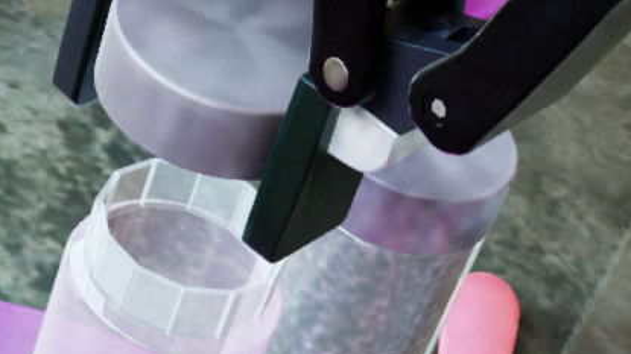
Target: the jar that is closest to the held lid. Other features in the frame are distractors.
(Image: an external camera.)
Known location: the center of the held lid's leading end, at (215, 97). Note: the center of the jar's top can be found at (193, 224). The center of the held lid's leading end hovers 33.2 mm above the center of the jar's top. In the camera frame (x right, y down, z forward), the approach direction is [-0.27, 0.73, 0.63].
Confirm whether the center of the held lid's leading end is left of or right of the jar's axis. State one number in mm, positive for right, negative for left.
-3.7
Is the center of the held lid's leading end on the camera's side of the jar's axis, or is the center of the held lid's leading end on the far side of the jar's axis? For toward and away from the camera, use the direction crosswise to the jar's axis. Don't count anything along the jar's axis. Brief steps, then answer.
Lower end at (215, 97), jar at (193, 224)
Gap along the axis ≈ 33.2 mm
Pushed straight on, it lands at (167, 236)
Its miss has a component of 19.6 px towards the camera
Scale that way ≈ 3.52 px/mm
Offset = 19.6 / 3.52 = 5.6 mm
=> camera's side
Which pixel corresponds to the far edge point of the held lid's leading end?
(239, 29)
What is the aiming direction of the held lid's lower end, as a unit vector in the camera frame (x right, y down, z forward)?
[-0.24, 0.73, 0.64]
